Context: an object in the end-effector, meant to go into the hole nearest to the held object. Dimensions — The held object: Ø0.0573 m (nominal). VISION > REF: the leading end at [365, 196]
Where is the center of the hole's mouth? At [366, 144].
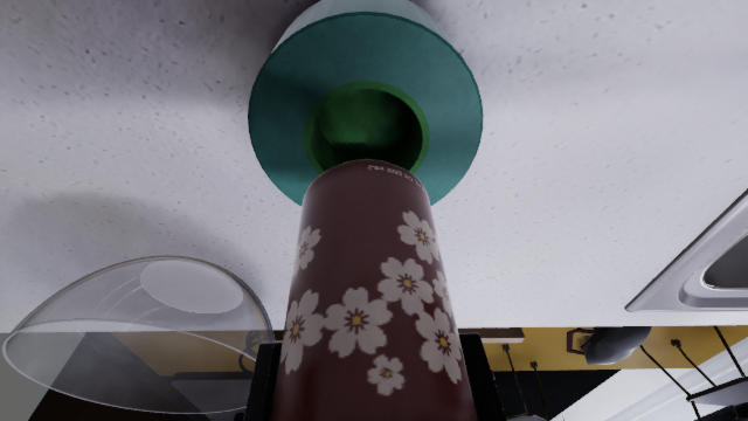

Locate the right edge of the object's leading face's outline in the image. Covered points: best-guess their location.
[415, 195]
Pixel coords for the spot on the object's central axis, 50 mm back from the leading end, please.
[369, 293]
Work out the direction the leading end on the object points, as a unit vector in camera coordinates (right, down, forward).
[-0.04, -0.75, 0.66]
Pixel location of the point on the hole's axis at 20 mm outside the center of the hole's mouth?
[366, 166]
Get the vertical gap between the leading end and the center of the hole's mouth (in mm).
29.3 mm
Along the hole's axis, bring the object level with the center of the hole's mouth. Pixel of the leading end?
[365, 161]
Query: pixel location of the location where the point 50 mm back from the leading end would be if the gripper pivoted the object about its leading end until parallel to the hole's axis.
[366, 286]
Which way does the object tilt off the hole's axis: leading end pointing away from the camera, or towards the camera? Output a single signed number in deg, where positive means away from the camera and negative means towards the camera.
-5
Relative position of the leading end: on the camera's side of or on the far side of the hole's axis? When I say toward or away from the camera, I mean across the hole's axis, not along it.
Far side
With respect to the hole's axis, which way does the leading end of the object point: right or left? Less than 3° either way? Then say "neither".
neither
